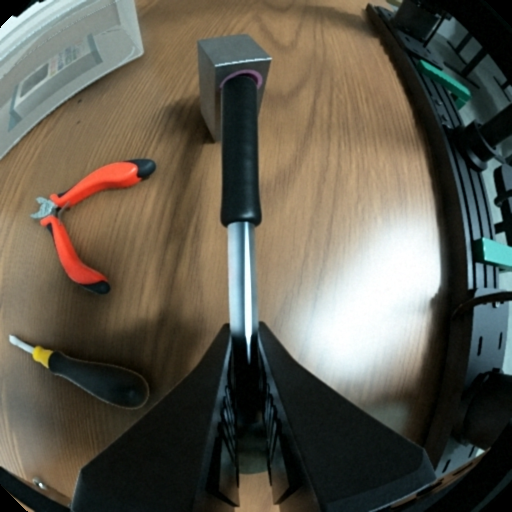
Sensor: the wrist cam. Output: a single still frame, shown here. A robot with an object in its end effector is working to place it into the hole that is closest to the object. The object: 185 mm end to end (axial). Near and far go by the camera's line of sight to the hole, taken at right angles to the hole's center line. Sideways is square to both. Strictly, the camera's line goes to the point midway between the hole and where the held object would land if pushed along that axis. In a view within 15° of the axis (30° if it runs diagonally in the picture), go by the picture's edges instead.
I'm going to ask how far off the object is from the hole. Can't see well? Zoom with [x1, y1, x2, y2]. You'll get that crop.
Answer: [210, 40, 360, 190]
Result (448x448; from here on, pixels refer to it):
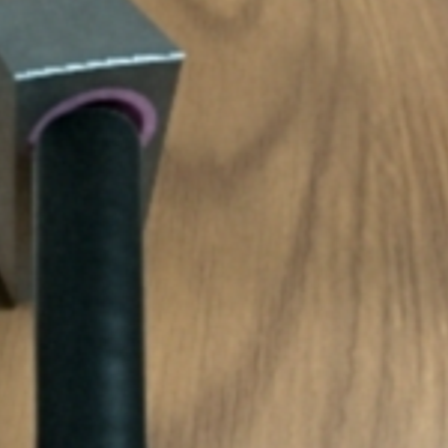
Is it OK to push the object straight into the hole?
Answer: No. Swing the object's tail end 19° right and 10° farther from the camera, pivoting on its leading end. Move the object 4.7 mm farther from the camera. Then push it straight in.
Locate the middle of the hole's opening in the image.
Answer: (93, 135)
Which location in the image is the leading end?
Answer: (89, 132)
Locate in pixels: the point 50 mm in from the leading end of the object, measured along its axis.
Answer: (88, 337)
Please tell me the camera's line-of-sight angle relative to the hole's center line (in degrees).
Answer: 44°
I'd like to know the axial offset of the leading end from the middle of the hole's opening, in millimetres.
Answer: 3.4 mm
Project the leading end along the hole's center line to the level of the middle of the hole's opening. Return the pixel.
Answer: (82, 122)
